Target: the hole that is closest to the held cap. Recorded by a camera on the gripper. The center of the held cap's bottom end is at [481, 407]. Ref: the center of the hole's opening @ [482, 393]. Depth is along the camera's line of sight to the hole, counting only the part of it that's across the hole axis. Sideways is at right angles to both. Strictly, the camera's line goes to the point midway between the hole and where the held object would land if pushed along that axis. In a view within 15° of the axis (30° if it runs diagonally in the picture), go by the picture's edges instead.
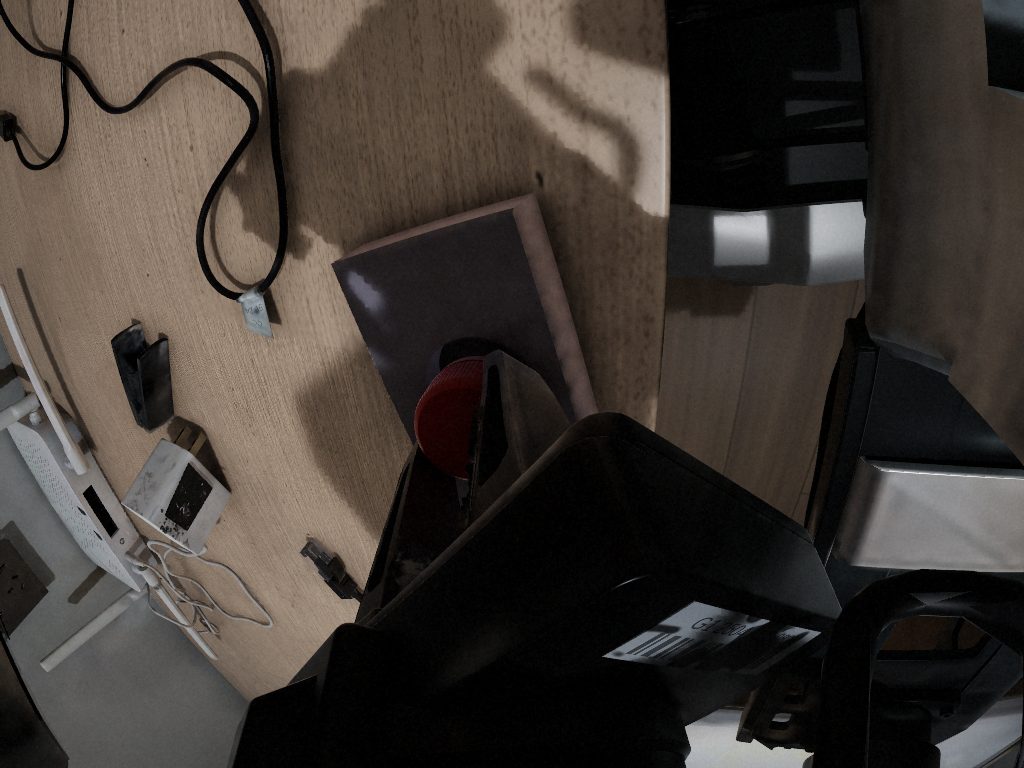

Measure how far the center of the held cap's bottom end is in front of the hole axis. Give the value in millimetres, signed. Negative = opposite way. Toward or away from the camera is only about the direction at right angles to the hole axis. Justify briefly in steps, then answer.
Leading end at [481, 407], hole at [482, 393]
Gap along the axis ≈ 5.0 mm
Pushed straight in, it lands at [487, 397]
Its miss has a component of 0.9 px away from the viewer
Scale that way ≈ 2.69 px/mm
Offset = 0.9 / 2.69 = 0.3 mm
Answer: -0.3
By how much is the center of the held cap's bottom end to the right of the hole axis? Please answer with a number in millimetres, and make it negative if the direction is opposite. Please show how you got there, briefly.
Leading end at [481, 407], hole at [482, 393]
Gap along the axis ≈ 5.0 mm
Pushed straight in, it lands at [487, 397]
Its miss has a component of 6.2 px to the right
Scale that way ≈ 3.46 px/mm
Offset = 6.2 / 3.46 = 1.8 mm
Answer: +1.8
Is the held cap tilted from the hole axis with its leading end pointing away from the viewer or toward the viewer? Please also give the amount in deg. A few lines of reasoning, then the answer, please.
If it were straight, the held cap would be seen about 40° from end-on
It's seen about 29° from end-on
Its tail end leans 40 - 29 = 11° toward the viewer, so its leading end points away from the viewer
Answer: Away, 11 degrees
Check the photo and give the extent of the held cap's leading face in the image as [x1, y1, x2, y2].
[429, 356, 535, 454]
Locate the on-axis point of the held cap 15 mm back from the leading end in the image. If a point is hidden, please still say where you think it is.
[468, 431]
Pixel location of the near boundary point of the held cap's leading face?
[508, 364]
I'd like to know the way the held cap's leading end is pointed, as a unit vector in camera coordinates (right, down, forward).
[0.18, -0.38, 0.91]
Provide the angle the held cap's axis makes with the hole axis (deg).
12 degrees
